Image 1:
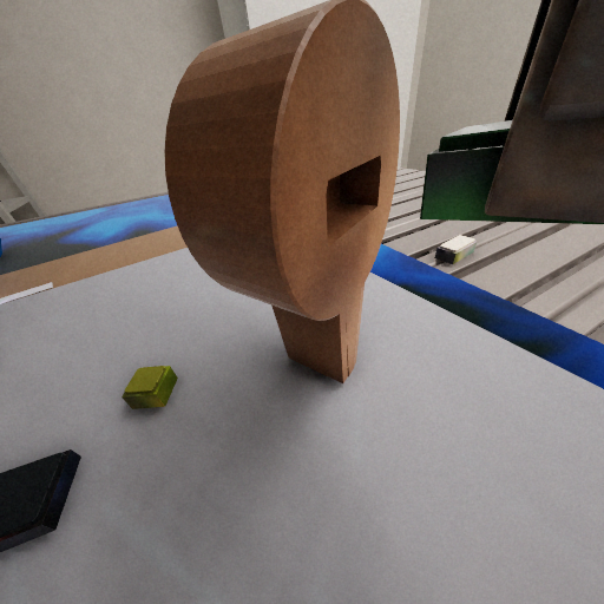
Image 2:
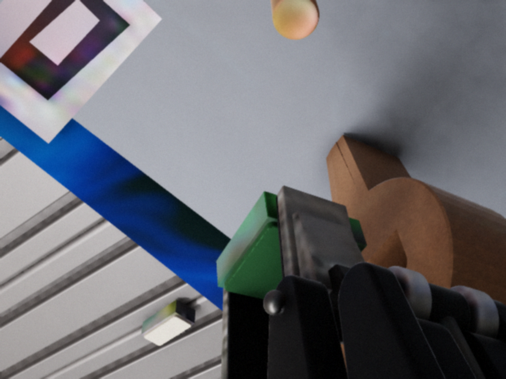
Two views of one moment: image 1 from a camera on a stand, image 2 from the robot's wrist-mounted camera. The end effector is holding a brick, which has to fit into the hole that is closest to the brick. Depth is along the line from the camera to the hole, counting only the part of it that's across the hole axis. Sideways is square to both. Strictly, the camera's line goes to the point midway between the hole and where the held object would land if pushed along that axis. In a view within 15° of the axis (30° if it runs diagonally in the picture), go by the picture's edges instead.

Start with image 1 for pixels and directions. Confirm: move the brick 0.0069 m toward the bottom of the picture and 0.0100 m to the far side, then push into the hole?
No. Tilt the brick's back end 4° toward the bottom of the picture, pivoting on its leading end. Then make that move, and guide it straight in.
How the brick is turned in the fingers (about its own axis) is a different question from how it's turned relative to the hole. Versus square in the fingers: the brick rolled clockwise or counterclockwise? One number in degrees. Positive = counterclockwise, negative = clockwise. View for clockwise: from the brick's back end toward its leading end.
0
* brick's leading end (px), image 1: (443, 166)
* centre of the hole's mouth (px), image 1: (357, 196)
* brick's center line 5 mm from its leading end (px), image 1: (472, 164)
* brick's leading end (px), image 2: (334, 268)
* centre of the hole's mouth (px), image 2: (370, 280)
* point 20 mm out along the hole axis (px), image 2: (320, 263)
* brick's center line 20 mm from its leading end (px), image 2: (276, 252)
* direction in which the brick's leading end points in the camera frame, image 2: [0.89, 0.28, 0.37]
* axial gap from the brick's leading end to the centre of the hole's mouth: 0.0213 m
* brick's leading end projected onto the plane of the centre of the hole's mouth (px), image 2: (391, 286)
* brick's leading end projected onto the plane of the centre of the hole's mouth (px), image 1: (345, 166)
